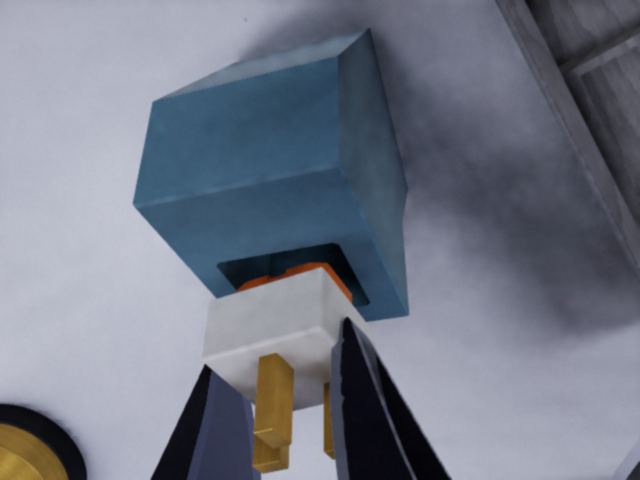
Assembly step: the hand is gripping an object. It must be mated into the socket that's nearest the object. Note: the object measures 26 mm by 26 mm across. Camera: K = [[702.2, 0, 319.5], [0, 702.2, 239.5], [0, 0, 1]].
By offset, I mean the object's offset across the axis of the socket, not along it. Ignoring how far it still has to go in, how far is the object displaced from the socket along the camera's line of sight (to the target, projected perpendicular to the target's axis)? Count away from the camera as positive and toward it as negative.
-3.4 mm

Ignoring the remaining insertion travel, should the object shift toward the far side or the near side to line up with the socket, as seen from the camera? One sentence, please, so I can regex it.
It should shift toward the far side.

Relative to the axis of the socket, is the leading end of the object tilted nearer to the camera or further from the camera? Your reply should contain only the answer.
Further

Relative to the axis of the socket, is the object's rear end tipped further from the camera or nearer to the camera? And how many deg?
6° nearer

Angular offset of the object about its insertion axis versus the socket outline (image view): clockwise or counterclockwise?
counterclockwise

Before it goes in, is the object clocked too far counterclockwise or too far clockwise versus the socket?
counterclockwise

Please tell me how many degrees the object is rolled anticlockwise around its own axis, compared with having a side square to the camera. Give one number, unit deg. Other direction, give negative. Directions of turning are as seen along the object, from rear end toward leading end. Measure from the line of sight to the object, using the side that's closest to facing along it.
29
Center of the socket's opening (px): (296, 285)
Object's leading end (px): (294, 291)
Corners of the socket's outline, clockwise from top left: (214, 263), (337, 241), (371, 304), (262, 321)
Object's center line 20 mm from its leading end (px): (291, 374)
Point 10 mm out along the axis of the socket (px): (295, 325)
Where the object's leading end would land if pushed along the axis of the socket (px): (295, 276)
